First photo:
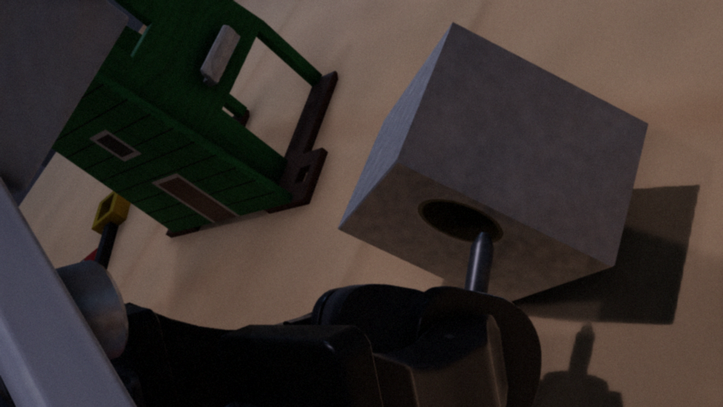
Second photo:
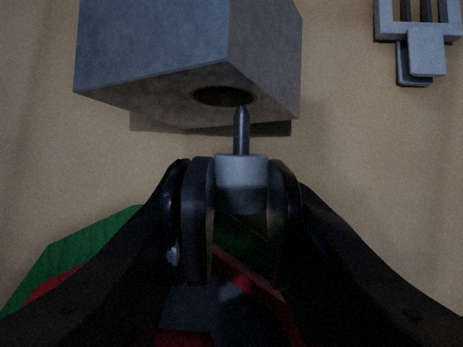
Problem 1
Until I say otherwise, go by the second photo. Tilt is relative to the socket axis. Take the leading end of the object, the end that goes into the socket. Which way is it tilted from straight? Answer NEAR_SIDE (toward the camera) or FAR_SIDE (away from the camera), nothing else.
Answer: NEAR_SIDE

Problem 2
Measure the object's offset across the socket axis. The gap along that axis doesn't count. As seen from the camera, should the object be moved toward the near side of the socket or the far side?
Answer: near

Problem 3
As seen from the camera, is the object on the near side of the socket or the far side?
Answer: far

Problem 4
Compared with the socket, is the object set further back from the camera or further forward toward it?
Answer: Further back

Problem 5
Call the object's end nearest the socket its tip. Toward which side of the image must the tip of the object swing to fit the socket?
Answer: Right

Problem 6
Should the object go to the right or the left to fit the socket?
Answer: It should go to the left.

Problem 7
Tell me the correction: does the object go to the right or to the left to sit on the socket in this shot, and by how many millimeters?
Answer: To the left, 7 millimeters

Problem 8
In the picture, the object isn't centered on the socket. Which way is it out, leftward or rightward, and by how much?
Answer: Rightward, 7 mm
